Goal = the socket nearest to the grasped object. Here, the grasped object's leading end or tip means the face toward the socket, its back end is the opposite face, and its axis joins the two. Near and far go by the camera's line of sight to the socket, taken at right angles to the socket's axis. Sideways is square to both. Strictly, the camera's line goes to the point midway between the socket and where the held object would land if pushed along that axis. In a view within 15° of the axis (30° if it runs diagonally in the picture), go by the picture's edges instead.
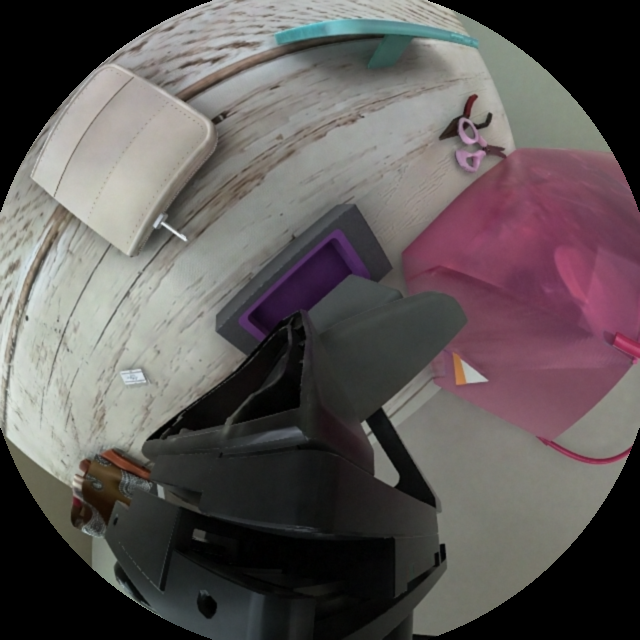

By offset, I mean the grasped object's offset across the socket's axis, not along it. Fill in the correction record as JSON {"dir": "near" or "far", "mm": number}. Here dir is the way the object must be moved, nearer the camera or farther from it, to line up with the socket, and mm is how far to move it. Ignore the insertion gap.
{"dir": "near", "mm": 21}

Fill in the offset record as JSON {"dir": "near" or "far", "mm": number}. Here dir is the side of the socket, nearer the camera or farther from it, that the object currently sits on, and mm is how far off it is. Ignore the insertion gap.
{"dir": "far", "mm": 21}

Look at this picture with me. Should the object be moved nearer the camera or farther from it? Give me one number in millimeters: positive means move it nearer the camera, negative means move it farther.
+21 mm

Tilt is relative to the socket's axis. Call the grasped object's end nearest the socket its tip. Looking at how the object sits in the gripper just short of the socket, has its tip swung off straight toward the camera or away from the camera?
Its tip has swung 7° away from the camera.

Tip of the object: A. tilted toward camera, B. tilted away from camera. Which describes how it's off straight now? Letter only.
B

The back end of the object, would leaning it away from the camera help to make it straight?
Yes

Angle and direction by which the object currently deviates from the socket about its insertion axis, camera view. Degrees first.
2° clockwise
